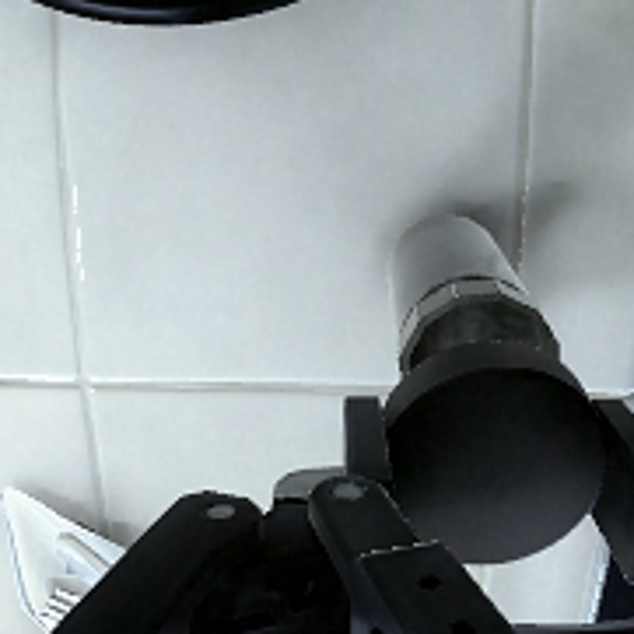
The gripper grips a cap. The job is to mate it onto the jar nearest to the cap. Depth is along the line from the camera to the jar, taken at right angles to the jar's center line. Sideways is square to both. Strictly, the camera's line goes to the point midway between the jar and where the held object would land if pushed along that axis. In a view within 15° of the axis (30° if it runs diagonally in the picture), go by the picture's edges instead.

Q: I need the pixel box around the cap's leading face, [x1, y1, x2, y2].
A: [373, 338, 592, 529]
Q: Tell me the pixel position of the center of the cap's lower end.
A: [485, 441]
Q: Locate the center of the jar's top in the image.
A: [481, 371]
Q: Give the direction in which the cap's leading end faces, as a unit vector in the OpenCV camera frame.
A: [0.00, -0.46, 0.89]
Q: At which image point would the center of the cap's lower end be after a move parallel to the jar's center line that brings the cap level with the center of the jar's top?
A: [465, 376]
